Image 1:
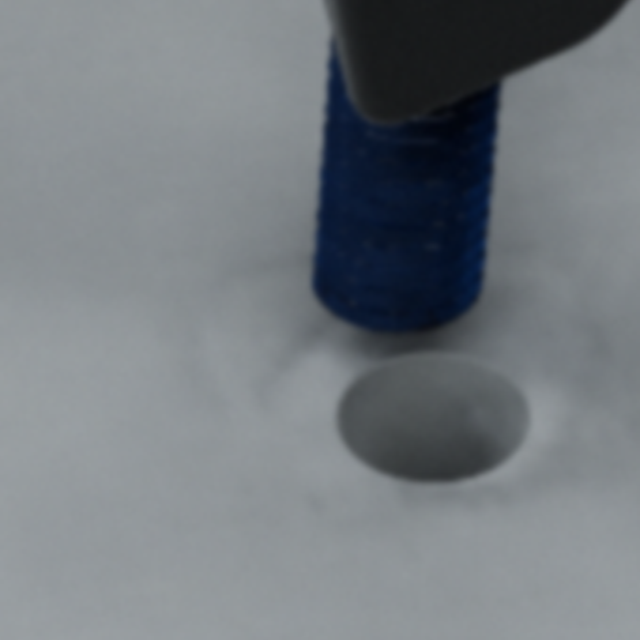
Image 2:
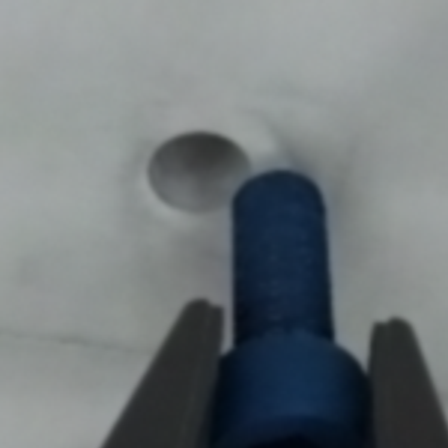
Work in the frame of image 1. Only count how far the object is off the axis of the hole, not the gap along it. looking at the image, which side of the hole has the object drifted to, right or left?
left

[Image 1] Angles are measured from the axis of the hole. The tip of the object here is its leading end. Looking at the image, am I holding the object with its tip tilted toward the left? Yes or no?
Yes

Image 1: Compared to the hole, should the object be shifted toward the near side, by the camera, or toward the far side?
Toward the near side, 6.7 mm.
